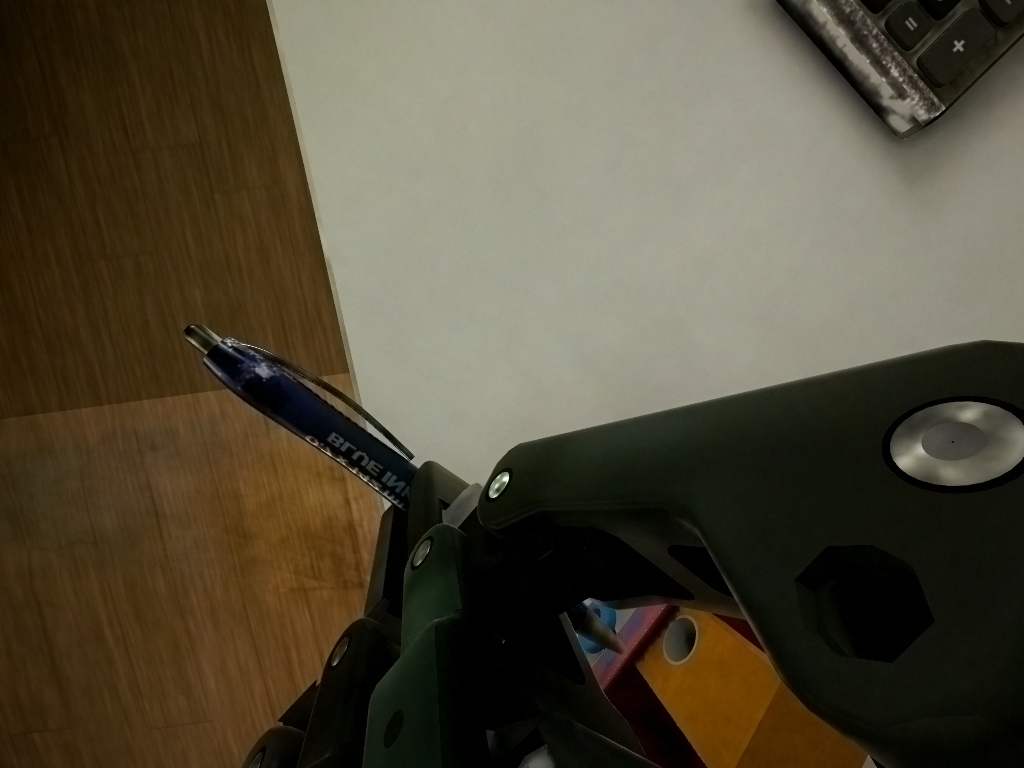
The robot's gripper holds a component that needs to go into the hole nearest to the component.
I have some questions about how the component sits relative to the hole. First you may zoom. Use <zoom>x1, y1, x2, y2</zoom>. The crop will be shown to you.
<zoom>510, 548, 730, 768</zoom>
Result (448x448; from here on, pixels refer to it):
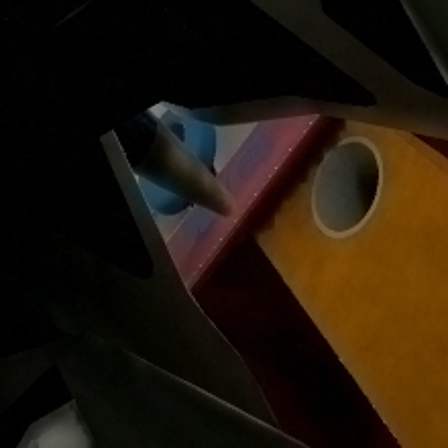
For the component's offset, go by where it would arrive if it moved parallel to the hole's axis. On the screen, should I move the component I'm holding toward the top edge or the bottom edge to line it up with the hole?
top
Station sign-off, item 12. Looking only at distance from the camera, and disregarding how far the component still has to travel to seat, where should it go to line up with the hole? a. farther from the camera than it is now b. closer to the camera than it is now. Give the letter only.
a
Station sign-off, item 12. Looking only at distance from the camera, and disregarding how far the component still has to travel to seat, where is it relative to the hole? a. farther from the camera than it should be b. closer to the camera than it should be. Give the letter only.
b
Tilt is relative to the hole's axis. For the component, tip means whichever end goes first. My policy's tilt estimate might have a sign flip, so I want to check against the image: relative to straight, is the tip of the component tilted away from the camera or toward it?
The tip is tilted away from the camera.
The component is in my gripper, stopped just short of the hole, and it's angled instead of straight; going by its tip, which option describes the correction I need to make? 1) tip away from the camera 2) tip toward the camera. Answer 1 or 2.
2
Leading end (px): [230, 208]
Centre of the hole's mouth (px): [345, 185]
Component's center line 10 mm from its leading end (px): [181, 171]
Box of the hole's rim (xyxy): [315, 141, 378, 231]
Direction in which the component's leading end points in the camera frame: [0.75, 0.64, 0.18]
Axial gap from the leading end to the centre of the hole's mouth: 19.3 mm
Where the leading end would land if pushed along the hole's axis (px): [336, 279]
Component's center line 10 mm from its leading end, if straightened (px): [174, 171]
